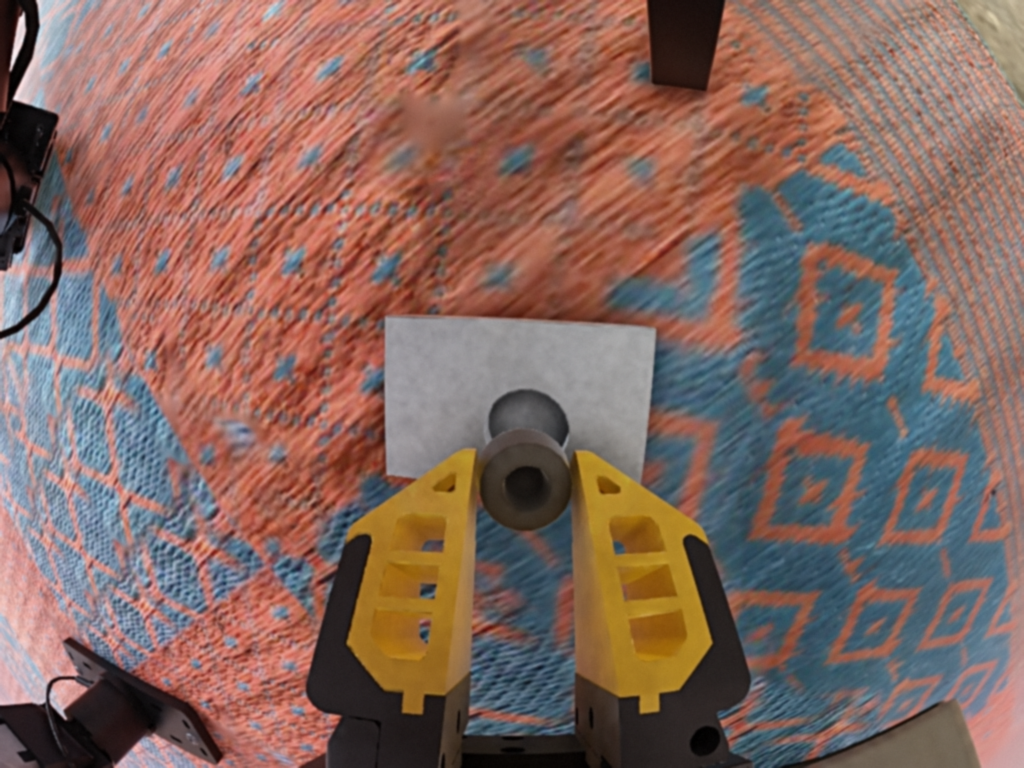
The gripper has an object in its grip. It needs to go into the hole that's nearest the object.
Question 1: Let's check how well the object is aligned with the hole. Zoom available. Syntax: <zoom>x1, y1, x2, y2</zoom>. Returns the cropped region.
<zoom>430, 320, 670, 560</zoom>
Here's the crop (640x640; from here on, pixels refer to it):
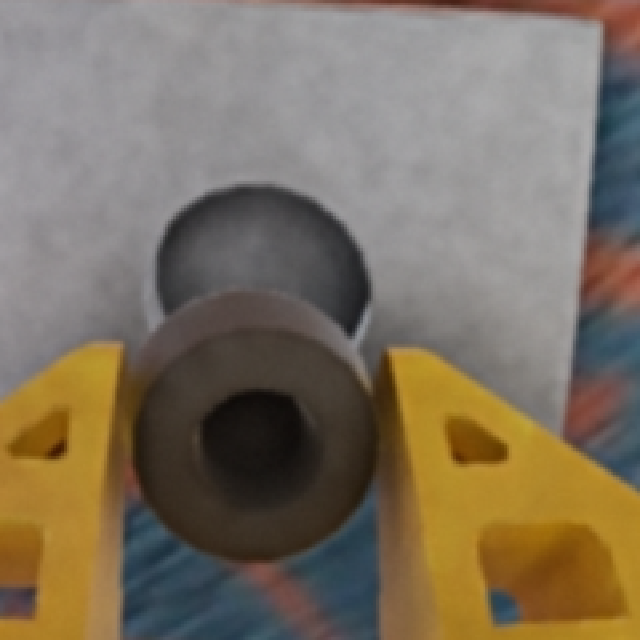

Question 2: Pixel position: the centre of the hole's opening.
x=255, y=296

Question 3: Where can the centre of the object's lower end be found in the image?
x=245, y=408

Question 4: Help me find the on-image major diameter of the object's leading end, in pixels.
248 px

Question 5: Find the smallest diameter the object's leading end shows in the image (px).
234 px

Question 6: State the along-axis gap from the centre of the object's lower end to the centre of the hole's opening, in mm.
18 mm

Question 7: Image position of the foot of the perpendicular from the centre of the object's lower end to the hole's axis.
x=237, y=342

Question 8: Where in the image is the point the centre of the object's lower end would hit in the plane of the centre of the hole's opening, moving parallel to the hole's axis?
x=262, y=355

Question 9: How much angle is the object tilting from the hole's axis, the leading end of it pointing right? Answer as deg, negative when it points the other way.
-10

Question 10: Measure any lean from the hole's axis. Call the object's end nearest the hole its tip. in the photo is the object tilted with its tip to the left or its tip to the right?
left

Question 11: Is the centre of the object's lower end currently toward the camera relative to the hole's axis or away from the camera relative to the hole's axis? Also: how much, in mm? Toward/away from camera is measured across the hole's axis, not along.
Away, 6 mm

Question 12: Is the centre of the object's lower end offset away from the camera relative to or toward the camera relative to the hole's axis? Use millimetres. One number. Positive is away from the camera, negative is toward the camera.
+6

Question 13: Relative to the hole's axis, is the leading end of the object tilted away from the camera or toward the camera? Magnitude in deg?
Away, 6°

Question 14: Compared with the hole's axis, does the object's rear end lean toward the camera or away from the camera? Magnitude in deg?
Toward, 6°
